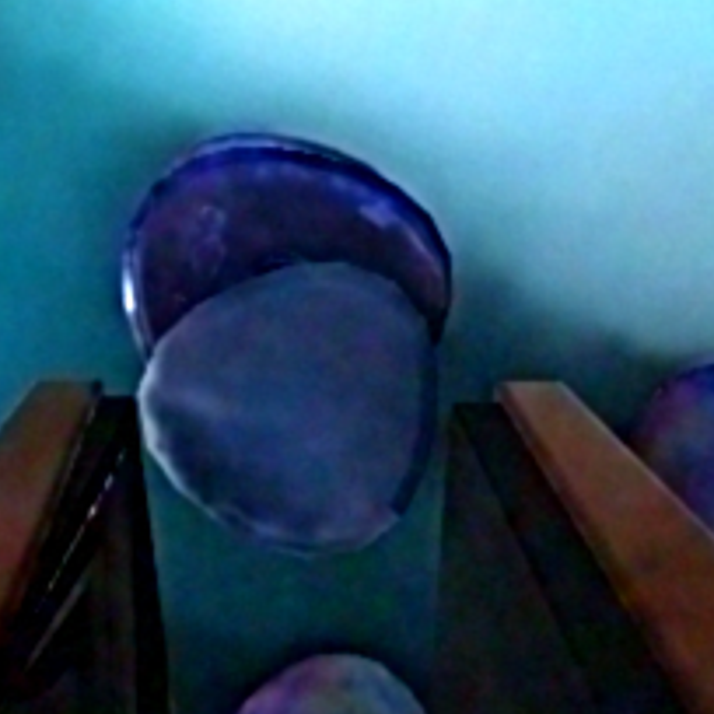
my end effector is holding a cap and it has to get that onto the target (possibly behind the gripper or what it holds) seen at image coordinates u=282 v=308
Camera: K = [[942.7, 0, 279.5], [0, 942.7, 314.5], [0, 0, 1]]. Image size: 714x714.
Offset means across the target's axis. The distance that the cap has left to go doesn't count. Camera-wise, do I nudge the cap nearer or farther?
nearer
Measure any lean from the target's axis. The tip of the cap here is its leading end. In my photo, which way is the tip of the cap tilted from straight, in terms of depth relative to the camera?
Away from the camera
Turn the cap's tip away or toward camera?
toward
